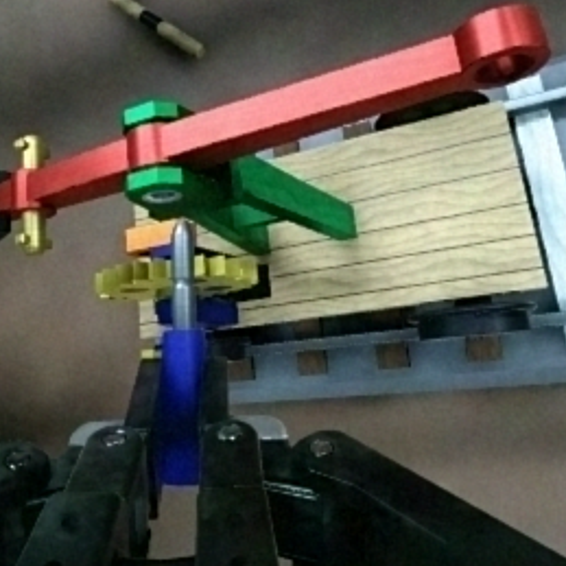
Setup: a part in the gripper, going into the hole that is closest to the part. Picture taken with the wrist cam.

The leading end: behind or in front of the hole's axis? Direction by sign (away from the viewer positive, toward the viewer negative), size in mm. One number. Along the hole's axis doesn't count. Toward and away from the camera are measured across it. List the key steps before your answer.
Leading end at (182, 224), hole at (162, 196)
Gap along the axis ≈ 8.2 mm
Pushed straight in, it lands at (180, 197)
Its miss has a component of 2.7 px away from the viewer
Scale that way ≈ 1.01 px/mm
Offset = 2.7 / 1.01 = 2.7 mm
Answer: +2.7
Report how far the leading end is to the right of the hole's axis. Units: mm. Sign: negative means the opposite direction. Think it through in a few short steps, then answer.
Leading end at (182, 224), hole at (162, 196)
Gap along the axis ≈ 8.2 mm
Pushed straight in, it lands at (180, 197)
Its miss has a component of 17.9 px to the right
Scale that way ≈ 3.33 px/mm
Offset = 17.9 / 3.33 = 5.4 mm
Answer: +5.4
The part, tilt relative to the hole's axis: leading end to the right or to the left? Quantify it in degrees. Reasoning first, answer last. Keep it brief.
Leading end at (182, 224)
50 mm back along its center line: (185, 398)
If it were straight, that would be at (195, 398)
The difference has a component of 9.4 px to the left
At about 3.61 px/mm, that's 9.4 / 3.61 = 2.6 mm
Its tail end leans asin(2.6 / 50) = 3° that way, so its leading end points to the right
Answer: right, 3°
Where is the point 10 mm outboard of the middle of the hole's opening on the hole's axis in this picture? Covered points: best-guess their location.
(164, 228)
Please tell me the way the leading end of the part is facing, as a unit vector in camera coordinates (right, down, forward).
[-0.03, -0.97, 0.25]
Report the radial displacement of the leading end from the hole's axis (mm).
6.0 mm
